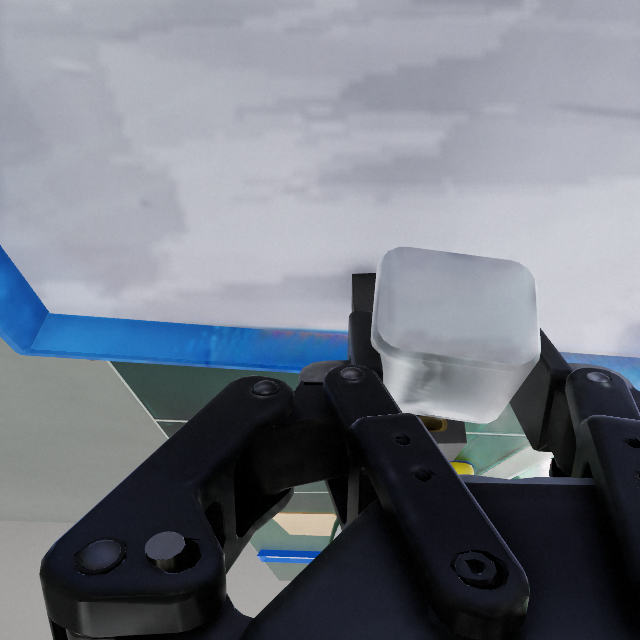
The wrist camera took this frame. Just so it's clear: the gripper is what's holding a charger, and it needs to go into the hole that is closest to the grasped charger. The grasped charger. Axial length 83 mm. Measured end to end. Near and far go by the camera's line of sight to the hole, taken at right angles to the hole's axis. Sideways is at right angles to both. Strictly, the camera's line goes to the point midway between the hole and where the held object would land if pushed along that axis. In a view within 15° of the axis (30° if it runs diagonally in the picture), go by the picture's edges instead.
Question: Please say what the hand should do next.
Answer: Swing the charger's rear end 3 degrees closer to the camera, pivoting on its leading end. Move the charger 0.7 mm right. Then push it straight in.
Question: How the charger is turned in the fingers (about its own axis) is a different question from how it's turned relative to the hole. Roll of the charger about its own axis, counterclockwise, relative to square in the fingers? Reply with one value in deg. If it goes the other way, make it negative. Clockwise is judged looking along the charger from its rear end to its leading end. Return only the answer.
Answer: -5
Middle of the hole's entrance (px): [410, 424]
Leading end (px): [412, 413]
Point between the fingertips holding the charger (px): [435, 340]
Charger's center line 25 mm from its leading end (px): [423, 389]
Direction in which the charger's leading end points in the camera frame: [0.00, 0.45, 0.89]
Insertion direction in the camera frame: [0.04, 0.42, 0.91]
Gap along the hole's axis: 14.8 mm
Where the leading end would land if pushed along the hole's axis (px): [408, 424]
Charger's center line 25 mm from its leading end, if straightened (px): [420, 392]
